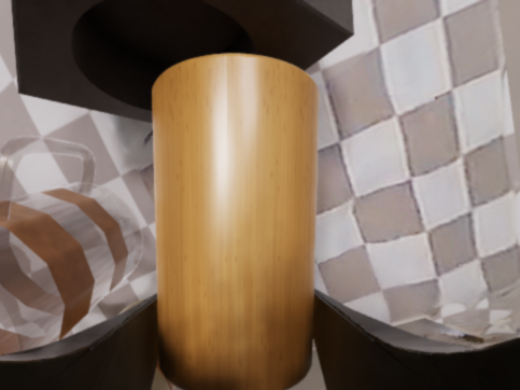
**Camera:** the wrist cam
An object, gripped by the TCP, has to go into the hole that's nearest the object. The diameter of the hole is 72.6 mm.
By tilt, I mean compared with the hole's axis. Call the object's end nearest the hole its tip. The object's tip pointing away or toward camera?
toward
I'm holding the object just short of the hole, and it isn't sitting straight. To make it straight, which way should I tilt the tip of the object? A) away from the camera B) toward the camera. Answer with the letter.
A
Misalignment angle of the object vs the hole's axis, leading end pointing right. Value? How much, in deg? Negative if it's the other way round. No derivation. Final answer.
3
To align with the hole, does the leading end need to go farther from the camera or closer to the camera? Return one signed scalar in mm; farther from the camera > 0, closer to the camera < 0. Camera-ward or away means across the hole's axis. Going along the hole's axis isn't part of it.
-5
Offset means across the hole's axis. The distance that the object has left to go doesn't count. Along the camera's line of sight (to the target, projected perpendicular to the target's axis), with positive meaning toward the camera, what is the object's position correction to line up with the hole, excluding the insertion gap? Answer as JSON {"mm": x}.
{"mm": 5}
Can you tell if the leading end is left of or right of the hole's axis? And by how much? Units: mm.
right, 27 mm
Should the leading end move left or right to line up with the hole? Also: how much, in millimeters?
left, 27 mm
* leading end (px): (236, 98)
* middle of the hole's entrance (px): (171, 70)
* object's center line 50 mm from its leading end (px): (236, 212)
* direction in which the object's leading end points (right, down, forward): [0.00, -1.00, -0.10]
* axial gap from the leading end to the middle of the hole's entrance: 9 mm
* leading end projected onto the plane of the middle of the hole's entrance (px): (235, 78)
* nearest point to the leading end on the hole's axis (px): (172, 92)
